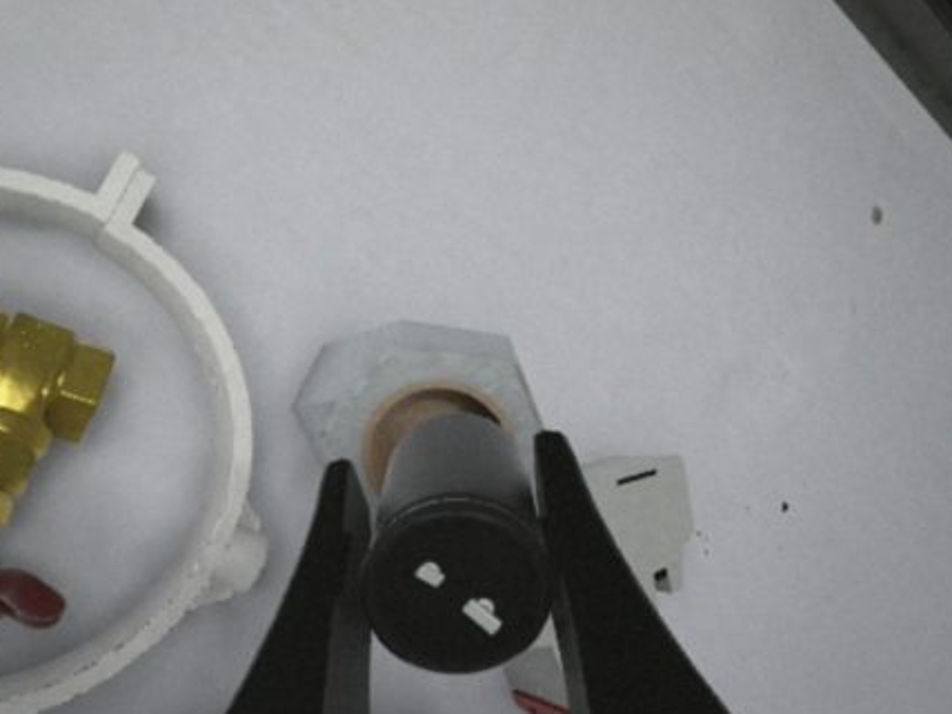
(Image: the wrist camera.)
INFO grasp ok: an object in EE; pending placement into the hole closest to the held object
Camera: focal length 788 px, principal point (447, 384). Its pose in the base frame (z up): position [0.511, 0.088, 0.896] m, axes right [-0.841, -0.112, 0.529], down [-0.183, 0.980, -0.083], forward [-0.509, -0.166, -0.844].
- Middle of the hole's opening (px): (438, 454)
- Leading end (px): (457, 475)
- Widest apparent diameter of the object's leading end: 138 px
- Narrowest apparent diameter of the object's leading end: 127 px
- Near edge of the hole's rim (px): (441, 388)
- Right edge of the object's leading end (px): (526, 478)
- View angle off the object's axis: 23.2°
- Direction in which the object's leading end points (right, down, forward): [0.02, -0.29, 0.96]
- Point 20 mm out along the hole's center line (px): (436, 492)
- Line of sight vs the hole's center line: 22.5°
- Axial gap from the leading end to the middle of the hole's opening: 0.0187 m
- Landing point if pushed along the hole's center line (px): (458, 441)
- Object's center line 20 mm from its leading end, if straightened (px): (456, 522)
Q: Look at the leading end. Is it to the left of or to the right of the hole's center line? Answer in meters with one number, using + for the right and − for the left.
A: 0.0041
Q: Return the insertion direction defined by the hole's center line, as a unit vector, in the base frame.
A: [-0.45, -0.45, -0.77]
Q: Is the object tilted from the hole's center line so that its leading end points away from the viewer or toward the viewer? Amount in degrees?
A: 0.8° away
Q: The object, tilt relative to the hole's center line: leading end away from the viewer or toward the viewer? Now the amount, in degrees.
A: 0.8° away
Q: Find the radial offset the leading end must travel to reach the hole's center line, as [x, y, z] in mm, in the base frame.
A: [2.5, 3.2, -3.3]
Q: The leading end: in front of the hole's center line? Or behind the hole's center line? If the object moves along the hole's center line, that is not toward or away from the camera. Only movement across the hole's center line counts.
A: In front
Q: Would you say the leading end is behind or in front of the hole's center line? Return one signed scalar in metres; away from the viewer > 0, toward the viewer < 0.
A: -0.0032
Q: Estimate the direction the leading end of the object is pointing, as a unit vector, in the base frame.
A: [-0.45, -0.44, -0.78]
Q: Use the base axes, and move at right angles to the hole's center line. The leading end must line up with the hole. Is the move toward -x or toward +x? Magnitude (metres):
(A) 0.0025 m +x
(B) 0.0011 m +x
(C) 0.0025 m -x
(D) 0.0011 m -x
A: A
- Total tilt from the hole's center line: 0.8°
